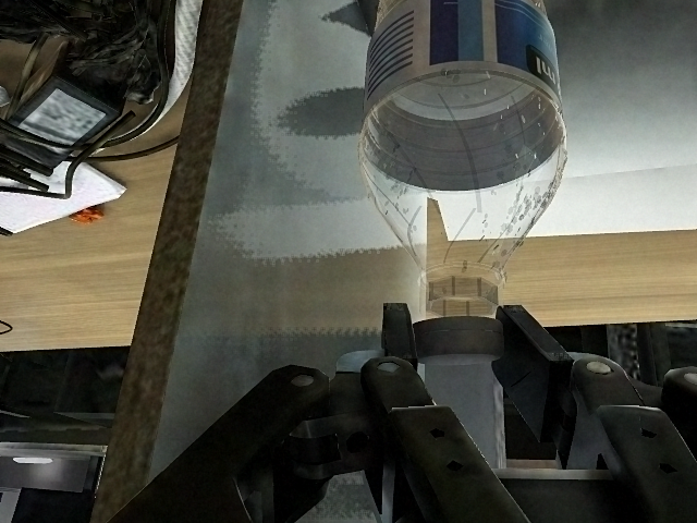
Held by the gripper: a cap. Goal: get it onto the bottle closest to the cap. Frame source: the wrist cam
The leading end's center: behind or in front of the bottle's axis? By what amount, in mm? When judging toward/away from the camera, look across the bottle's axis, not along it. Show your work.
Leading end at [454, 325], bottle at [461, 308]
Gap along the axis ≈ 6.1 mm
Pushed straight on, it lands at [454, 305]
Its miss has a component of 2.7 px toward the viewer
Scale that way ≈ 1.21 px/mm
Offset = 2.7 / 1.21 = 2.2 mm
Answer: 2.2 mm in front
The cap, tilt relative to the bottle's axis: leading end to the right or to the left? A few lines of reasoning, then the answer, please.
Leading end at [454, 325]
10 mm back along its center line: [456, 361]
If it were straight, that would be at [454, 360]
The difference has a component of 2.2 px to the right
At about 3.67 px/mm, that's 2.2 / 3.67 = 0.6 mm
Its back end leans asin(0.6 / 10) = 3° that way, so its leading end points to the left
Answer: Left
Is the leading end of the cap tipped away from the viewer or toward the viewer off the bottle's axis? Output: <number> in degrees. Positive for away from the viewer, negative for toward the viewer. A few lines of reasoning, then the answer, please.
Leading end at [454, 325]
10 mm back along its center line: [456, 361]
If it were straight, that would be at [454, 360]
The difference has a component of 1.3 px away from the viewer
At about 0.97 px/mm, that's 1.3 / 0.97 = 1.3 mm
Its back end leans asin(1.3 / 10) = 7° that way, so its leading end points toward the viewer
Answer: -7
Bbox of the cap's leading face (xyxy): [407, 315, 502, 334]
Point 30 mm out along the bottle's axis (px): [462, 413]
